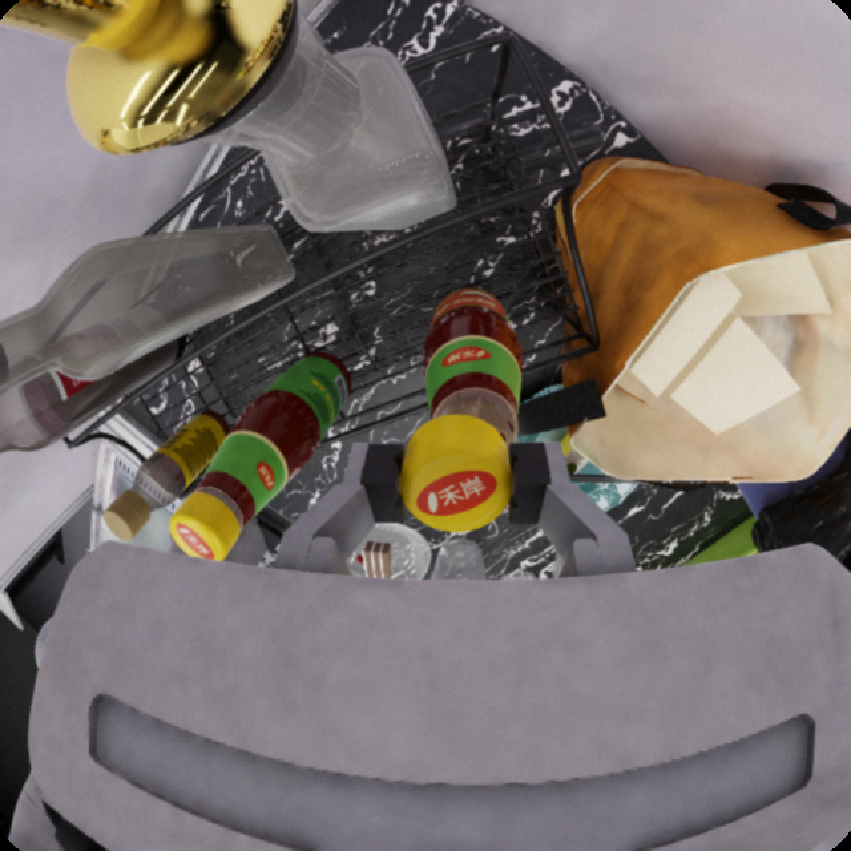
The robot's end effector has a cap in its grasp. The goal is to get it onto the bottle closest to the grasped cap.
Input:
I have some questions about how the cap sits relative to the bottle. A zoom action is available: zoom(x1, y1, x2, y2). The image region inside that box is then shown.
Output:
zoom(360, 320, 570, 530)
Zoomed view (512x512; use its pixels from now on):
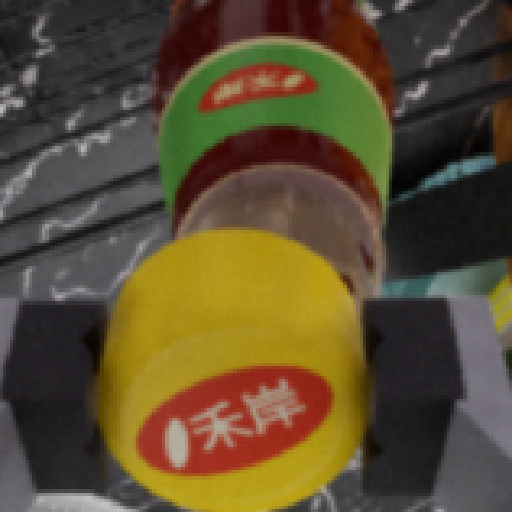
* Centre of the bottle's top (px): [280, 331]
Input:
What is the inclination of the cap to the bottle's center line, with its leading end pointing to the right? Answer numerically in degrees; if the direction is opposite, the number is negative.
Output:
0
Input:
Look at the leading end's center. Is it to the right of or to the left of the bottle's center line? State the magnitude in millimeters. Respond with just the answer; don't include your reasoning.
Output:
Left, 5.7 mm
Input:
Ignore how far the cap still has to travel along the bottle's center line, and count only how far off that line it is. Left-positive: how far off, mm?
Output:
5.7 mm
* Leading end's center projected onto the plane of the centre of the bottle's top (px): [235, 327]
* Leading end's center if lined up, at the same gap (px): [281, 342]
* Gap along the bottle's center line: 2.7 mm
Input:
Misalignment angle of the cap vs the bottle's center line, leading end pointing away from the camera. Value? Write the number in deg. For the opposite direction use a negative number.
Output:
-1
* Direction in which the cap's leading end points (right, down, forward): [0.08, -0.47, 0.88]
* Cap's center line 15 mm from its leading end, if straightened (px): [231, 410]
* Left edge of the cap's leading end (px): [111, 337]
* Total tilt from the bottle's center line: 1°
